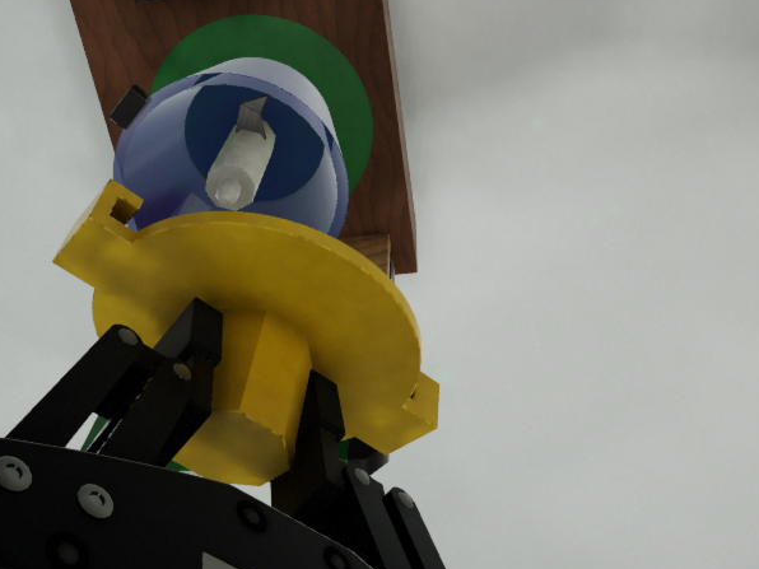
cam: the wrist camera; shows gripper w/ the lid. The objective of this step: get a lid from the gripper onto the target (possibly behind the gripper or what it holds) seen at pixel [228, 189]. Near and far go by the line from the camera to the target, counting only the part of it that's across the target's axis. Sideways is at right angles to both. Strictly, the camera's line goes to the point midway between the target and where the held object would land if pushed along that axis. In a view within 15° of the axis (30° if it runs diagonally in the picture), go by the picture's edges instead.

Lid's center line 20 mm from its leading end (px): (244, 379)
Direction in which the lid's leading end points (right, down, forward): [0.17, -0.65, 0.74]
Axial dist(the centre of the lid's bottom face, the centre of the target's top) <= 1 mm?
No
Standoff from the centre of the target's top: 55.9 mm
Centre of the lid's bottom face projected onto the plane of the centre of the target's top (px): (295, 198)
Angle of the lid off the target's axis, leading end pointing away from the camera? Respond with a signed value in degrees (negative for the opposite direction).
-15
